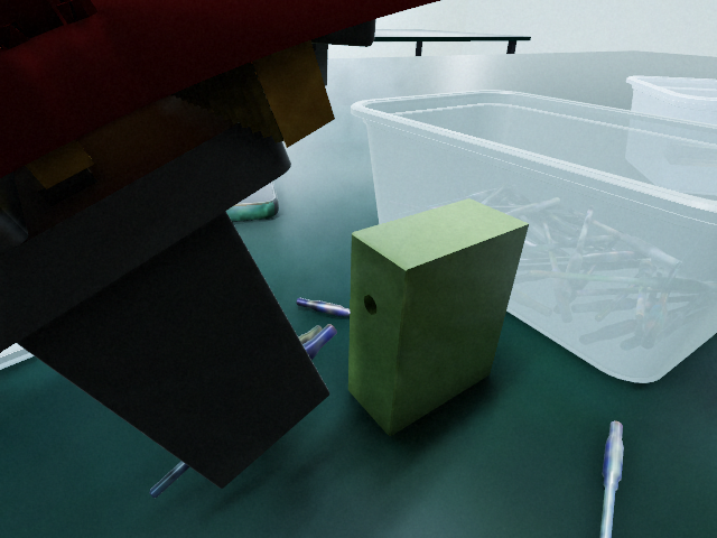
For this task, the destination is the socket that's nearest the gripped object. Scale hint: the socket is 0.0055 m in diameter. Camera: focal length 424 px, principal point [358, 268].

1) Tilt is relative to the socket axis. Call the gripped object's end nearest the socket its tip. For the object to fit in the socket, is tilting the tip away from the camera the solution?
Yes

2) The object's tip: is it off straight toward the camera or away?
Toward, by 16°.

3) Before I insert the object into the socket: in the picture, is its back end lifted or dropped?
Dropped

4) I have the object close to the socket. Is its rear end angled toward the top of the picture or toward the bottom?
Bottom

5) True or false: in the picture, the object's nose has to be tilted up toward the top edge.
False

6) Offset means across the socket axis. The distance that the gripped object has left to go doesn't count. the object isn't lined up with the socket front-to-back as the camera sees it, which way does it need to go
forward, toward the camera

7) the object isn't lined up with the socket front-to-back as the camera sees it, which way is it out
back, away from the camera

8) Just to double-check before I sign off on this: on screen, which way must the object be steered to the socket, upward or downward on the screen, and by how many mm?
Upward, 1.8 mm
